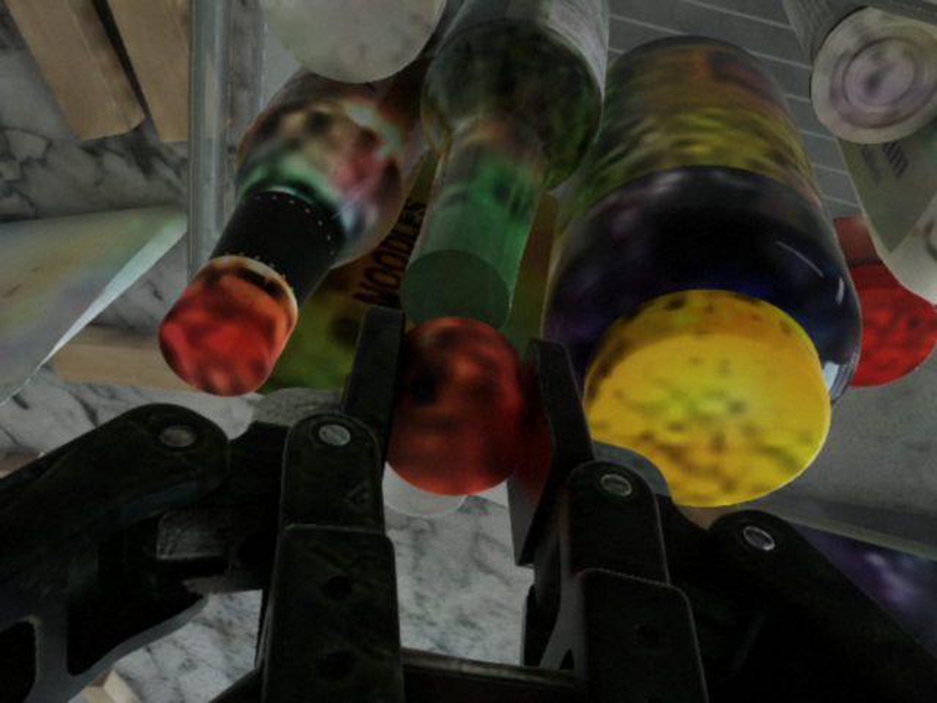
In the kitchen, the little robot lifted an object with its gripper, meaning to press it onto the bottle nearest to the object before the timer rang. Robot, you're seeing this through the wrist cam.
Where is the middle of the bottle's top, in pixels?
(454, 299)
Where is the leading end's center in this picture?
(454, 376)
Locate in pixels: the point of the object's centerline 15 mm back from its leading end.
(453, 428)
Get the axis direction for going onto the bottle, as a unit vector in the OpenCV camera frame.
[0.15, -0.60, 0.78]
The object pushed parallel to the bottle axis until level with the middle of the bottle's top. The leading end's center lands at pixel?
(467, 327)
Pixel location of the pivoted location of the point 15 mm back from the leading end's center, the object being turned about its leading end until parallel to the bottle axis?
(439, 433)
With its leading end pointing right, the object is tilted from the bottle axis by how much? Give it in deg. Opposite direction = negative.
-7
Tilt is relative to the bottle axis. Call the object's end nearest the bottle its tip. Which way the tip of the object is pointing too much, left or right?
It points too much to the left.
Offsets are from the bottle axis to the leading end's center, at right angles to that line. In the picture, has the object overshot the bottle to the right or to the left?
It has overshot to the right.
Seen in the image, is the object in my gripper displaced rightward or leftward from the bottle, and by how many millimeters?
Rightward, 3.7 mm
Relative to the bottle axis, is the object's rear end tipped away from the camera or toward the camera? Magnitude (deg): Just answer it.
toward, 7 degrees
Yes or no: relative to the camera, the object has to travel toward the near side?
Yes
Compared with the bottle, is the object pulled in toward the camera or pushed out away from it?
Pushed out
